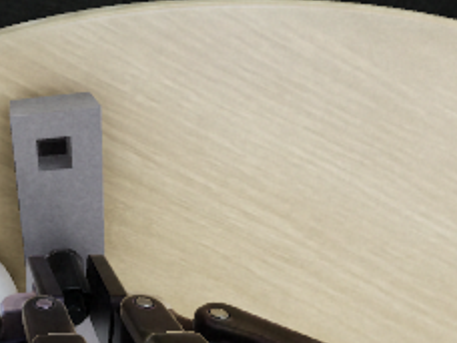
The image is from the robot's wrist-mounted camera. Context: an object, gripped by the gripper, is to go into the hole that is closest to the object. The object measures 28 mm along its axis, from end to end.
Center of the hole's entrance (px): (62, 266)
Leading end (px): (60, 265)
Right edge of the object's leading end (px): (80, 262)
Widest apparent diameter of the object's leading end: 39 px
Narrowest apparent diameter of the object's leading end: 30 px
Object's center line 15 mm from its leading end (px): (66, 291)
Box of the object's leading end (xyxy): [41, 250, 80, 280]
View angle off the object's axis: 41 degrees
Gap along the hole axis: 5.2 mm
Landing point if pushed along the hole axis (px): (59, 259)
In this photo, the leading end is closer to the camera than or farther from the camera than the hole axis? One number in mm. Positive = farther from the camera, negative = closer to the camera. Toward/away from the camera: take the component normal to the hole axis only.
-4.0
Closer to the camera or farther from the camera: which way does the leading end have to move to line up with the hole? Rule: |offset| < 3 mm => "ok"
Farther
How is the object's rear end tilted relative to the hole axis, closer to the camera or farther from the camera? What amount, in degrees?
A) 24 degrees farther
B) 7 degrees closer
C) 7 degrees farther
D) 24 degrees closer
C
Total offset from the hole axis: 4.0 mm
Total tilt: 7 degrees
